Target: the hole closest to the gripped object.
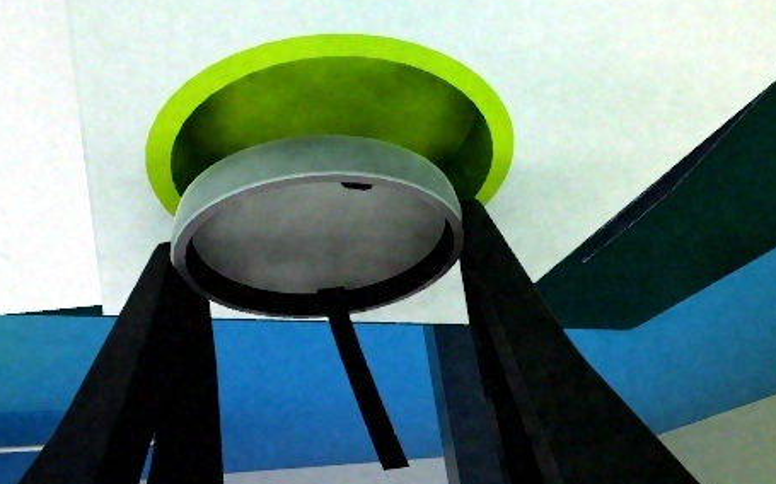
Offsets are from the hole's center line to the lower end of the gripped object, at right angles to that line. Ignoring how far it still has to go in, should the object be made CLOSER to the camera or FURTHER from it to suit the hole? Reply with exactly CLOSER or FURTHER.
CLOSER
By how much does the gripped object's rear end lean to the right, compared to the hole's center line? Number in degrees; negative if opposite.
0
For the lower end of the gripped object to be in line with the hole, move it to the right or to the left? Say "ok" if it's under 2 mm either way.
right
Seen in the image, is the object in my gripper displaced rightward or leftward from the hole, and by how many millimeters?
Leftward, 3.5 mm
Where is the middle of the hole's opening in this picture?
(338, 179)
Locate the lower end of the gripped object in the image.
(321, 216)
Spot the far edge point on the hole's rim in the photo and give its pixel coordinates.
(343, 256)
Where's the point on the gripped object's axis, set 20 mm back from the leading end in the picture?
(330, 322)
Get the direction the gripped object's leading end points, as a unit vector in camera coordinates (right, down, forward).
[-0.14, -0.85, 0.51]
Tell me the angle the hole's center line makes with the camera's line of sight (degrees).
53
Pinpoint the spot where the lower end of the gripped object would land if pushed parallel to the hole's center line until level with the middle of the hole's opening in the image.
(320, 197)
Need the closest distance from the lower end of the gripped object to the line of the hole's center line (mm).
5.9
